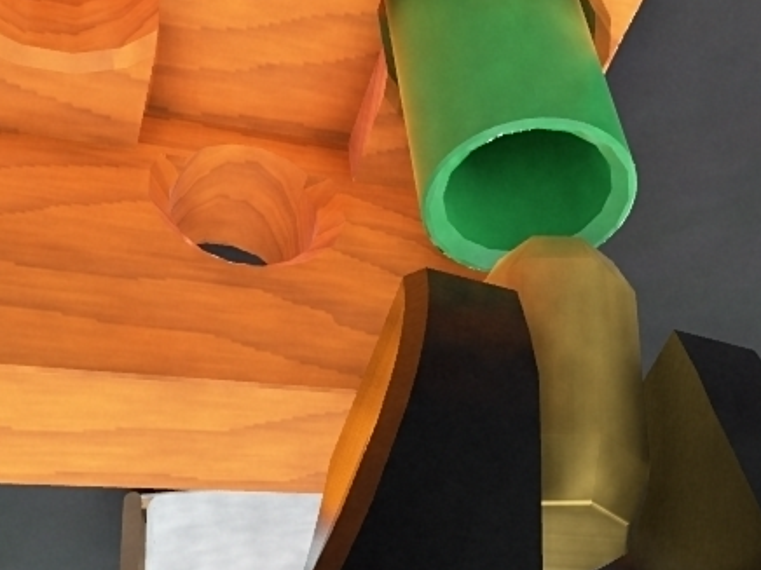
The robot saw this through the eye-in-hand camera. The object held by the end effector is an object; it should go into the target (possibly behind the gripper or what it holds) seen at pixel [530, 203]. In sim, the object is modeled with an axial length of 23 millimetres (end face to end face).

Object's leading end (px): x=554, y=274
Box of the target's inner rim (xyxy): [437, 133, 621, 265]
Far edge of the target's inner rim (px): x=546, y=262
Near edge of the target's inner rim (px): x=514, y=136
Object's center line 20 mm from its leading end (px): x=560, y=501
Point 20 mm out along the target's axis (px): x=579, y=399
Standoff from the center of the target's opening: 11.9 mm
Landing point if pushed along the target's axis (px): x=526, y=163
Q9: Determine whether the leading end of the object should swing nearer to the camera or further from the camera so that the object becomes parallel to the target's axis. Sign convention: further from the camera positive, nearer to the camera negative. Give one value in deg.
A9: -6
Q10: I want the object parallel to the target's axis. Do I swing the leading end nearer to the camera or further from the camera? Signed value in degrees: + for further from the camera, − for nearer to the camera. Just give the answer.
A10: -6
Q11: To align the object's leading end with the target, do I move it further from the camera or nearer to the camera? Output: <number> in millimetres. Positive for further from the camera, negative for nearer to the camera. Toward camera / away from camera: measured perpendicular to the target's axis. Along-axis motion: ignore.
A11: +4.6
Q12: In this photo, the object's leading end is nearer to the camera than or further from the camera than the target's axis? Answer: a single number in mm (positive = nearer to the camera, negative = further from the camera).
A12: +4.6
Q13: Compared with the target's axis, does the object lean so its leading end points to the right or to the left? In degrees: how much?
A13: Right, 9°
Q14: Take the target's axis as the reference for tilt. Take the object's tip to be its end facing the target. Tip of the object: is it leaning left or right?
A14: Right.
